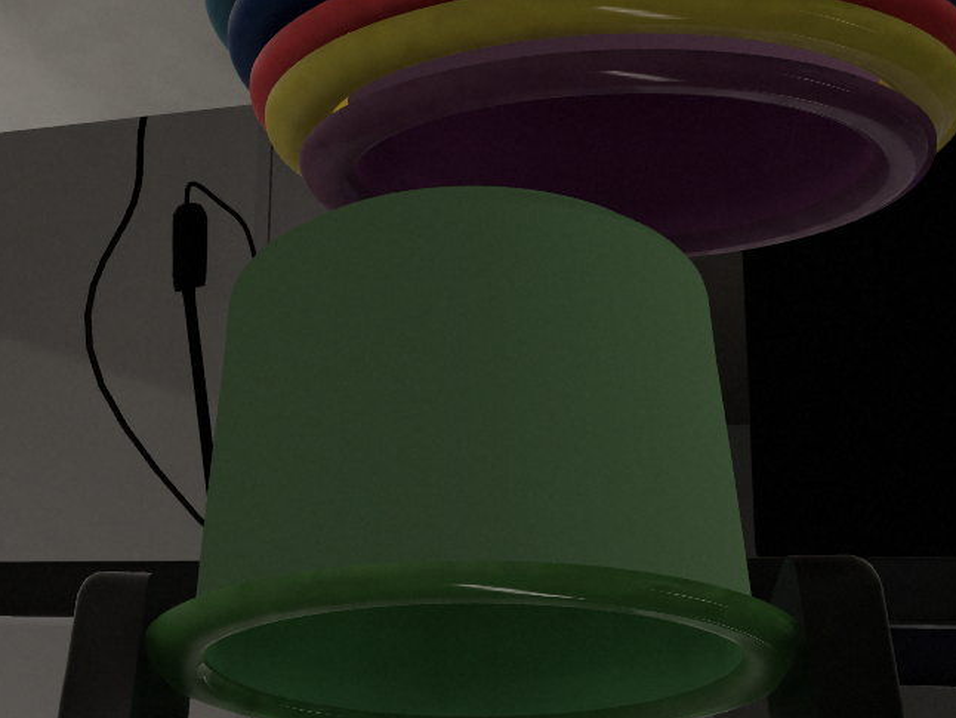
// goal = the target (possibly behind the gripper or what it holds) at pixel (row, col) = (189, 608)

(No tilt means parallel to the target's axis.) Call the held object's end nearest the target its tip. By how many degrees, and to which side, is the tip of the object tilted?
2° to the left
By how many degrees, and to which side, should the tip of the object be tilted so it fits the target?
2° to the right
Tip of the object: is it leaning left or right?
Left.
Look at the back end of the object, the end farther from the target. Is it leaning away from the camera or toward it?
Toward it
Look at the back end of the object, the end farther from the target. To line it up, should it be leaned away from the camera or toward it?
Away
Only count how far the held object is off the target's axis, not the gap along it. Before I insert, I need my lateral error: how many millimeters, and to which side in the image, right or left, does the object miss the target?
13.6 mm, left
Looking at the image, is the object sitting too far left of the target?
Yes
